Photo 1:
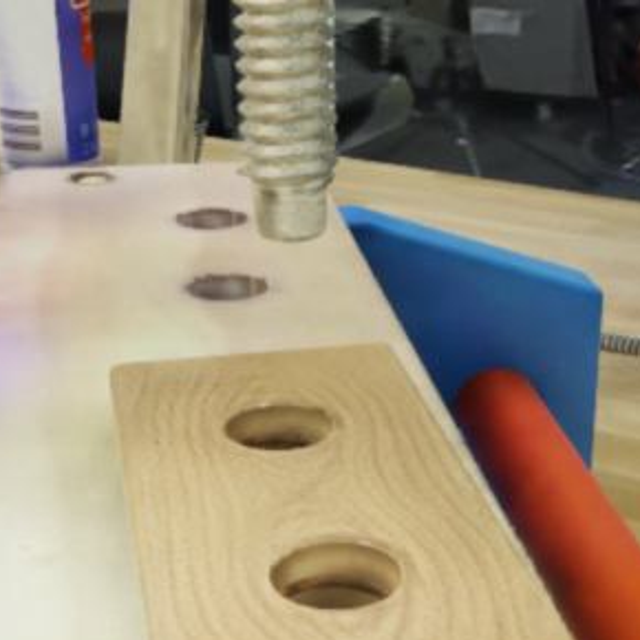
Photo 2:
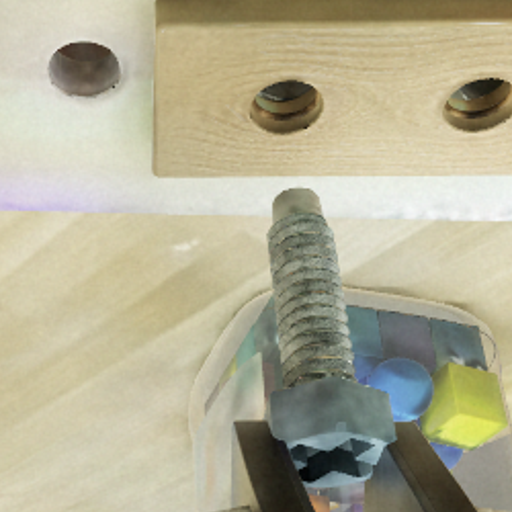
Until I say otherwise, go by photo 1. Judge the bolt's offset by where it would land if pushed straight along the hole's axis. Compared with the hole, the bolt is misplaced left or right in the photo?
Right
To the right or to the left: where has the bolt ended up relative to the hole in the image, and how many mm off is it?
To the right, 2.1 mm
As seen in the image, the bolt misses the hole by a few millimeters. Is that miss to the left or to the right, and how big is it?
To the right, 2.1 mm
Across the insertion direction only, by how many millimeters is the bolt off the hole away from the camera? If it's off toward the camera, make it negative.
+1.0 mm
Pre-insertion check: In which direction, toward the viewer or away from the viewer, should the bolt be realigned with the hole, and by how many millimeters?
Toward the viewer, 1.0 mm
